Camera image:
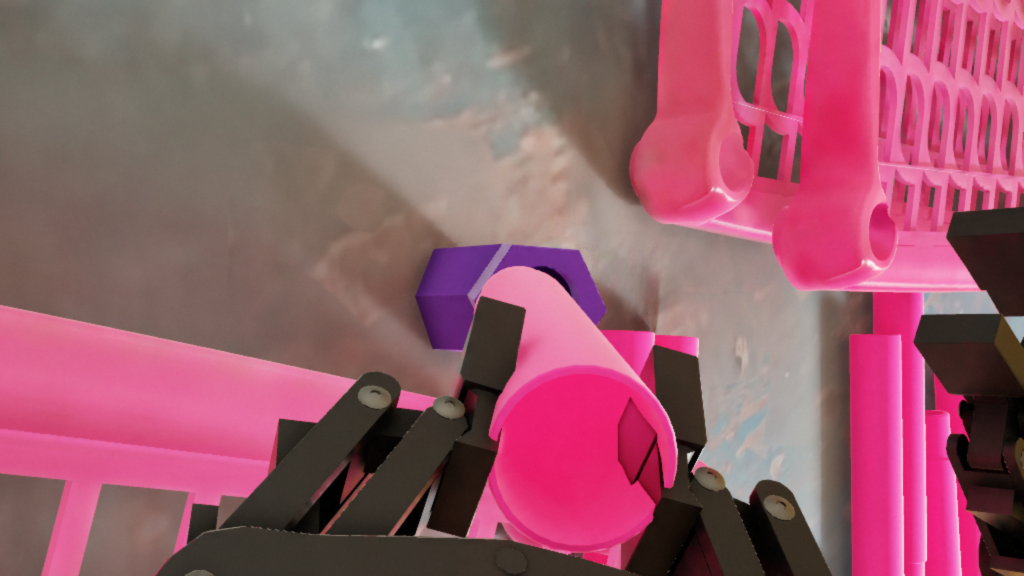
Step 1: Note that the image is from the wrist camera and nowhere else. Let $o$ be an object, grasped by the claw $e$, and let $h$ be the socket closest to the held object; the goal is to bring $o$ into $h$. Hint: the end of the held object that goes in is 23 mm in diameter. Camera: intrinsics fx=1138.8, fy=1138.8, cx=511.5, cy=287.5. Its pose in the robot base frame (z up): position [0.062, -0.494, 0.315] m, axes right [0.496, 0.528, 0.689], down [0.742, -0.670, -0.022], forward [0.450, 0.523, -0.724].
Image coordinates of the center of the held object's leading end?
(518, 306)

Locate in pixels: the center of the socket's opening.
(541, 305)

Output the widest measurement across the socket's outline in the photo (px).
79 px

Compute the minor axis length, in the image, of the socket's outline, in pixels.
77 px

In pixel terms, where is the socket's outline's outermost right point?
(580, 305)

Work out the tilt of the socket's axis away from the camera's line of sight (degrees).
8°

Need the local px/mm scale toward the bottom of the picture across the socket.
3.2

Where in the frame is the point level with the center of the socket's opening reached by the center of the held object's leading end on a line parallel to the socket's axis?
(506, 300)

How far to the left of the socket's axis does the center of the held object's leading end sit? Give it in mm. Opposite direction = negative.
10.7

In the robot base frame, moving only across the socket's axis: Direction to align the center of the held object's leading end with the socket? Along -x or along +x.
+x

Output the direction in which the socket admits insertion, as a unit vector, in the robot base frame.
[0.36, 0.49, -0.79]

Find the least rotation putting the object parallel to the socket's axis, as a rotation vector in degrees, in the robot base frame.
[-5, 0, -2]

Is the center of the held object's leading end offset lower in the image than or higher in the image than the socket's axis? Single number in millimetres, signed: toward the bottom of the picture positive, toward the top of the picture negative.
-1.8

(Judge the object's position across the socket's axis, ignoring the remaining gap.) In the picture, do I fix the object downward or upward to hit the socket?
Fix it downward in the picture.

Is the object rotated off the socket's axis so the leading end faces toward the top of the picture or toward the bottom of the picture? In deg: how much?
up, 4°

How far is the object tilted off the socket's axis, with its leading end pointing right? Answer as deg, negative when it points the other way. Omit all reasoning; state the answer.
4

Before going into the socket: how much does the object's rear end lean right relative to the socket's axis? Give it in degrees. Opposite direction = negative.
-4

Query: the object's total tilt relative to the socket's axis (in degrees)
5°
